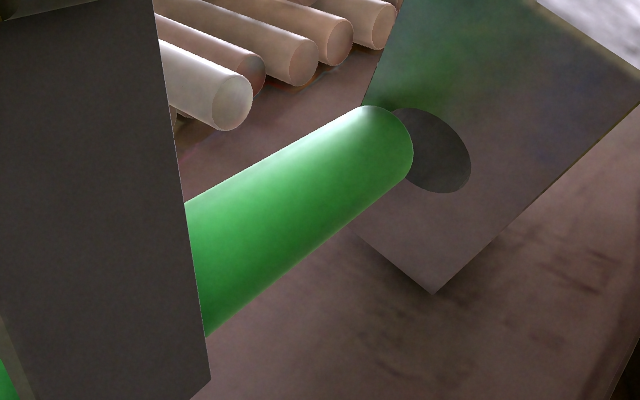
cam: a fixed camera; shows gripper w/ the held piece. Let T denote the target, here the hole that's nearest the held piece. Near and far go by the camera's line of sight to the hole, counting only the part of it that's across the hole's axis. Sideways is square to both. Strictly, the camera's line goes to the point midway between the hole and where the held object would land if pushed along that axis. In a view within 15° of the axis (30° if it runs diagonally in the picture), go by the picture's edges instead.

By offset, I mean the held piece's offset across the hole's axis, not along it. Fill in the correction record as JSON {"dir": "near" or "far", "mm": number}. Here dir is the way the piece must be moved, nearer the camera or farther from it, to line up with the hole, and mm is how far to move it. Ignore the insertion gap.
{"dir": "near", "mm": 7.2}

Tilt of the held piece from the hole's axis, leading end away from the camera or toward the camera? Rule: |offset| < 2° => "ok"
away

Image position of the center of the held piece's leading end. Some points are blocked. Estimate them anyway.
(376, 145)

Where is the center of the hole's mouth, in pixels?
(423, 152)

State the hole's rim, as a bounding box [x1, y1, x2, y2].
[380, 108, 470, 193]

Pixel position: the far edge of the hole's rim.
(400, 174)

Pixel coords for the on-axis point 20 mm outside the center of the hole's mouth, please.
(380, 200)

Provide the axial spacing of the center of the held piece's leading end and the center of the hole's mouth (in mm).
3.2

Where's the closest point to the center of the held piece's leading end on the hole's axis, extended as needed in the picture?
(416, 159)
